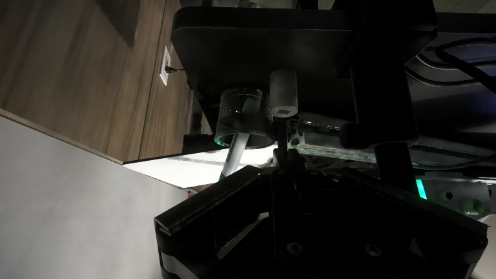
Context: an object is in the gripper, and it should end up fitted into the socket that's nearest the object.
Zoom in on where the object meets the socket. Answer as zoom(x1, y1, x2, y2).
zoom(240, 90, 340, 190)
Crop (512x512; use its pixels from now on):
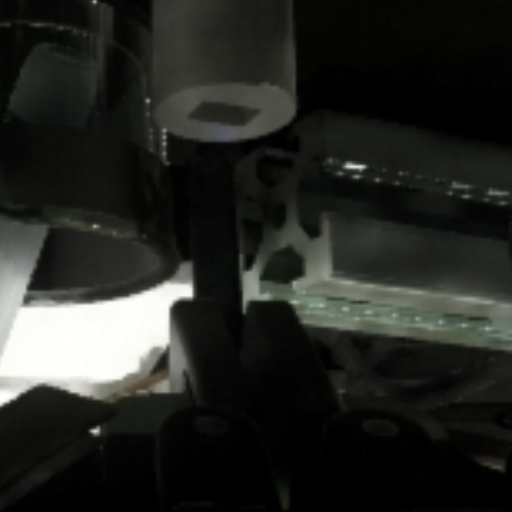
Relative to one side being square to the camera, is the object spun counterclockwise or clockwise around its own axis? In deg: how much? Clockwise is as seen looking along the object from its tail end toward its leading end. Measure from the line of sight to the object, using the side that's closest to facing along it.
Can't tell exactly from this view: somewhere between 11 degrees clockwise and 24 degrees counterclockwise. I'd look again from closer, or from another side.
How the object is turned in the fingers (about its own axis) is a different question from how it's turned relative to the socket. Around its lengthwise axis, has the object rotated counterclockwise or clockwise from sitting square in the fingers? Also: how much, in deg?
Can't tell exactly from this view: probably between 17 degrees clockwise and 18 degrees counterclockwise. I'd look again from closer, or from another side.
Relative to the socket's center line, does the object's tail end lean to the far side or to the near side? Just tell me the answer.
near side
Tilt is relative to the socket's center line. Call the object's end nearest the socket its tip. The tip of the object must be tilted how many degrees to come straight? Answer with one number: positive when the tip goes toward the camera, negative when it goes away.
+13°
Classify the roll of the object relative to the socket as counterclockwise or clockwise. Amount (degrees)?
Can't tell exactly from this view: probably between 5 degrees clockwise and 31 degrees counterclockwise. I'd look again from closer, or from another side.
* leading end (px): [209, 159]
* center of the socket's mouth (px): [223, 114]
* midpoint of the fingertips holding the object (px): [226, 354]
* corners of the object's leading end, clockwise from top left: [188, 152], [232, 152], [229, 166], [186, 166]
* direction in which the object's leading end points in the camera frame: [0.03, -0.86, 0.50]
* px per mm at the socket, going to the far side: 2.4
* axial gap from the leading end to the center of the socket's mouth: 8.3 mm
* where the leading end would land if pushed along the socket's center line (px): [208, 115]
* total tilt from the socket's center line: 13 degrees
